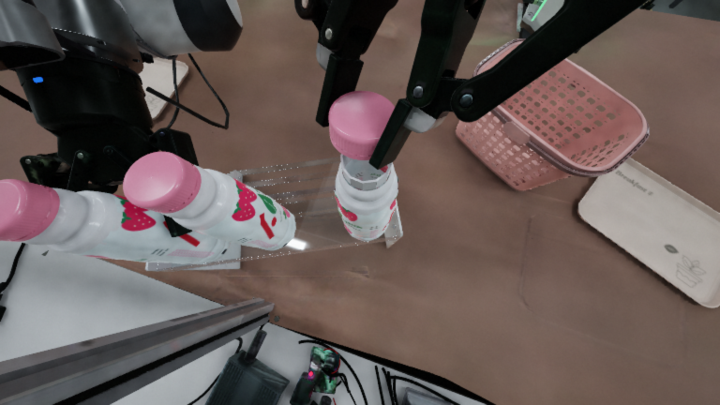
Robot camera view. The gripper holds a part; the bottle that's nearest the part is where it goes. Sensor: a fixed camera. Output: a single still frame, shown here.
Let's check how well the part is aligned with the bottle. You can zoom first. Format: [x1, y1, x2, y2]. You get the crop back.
[280, 60, 430, 210]
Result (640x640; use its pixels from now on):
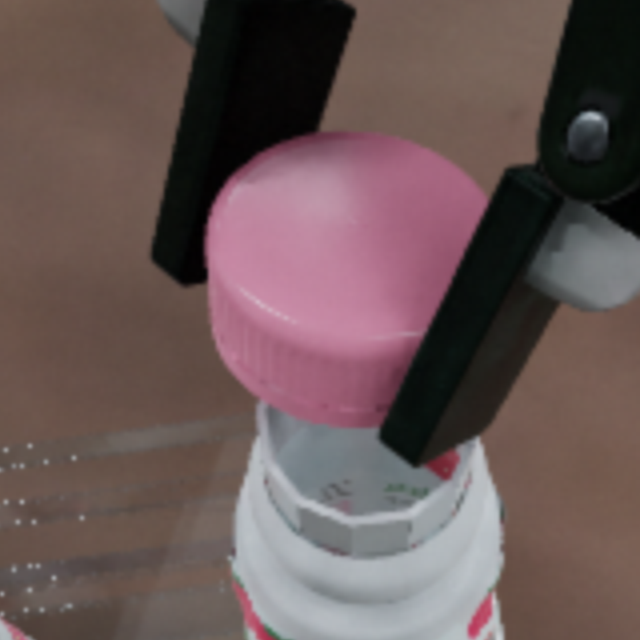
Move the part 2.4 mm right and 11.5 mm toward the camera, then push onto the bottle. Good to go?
Not yet. Tilt the part's back end 5 deg left and 9 deg toward the camera, pivoting on its leading end. Then make that move, and push it straight on.
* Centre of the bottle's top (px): [367, 421]
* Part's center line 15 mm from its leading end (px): [357, 233]
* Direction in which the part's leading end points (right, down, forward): [-0.06, 0.42, 0.90]
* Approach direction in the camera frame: [0.03, 0.29, 0.96]
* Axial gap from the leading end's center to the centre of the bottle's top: 10.9 mm
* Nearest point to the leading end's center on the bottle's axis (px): [367, 384]
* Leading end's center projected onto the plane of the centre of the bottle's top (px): [350, 356]
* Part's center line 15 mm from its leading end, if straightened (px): [347, 247]
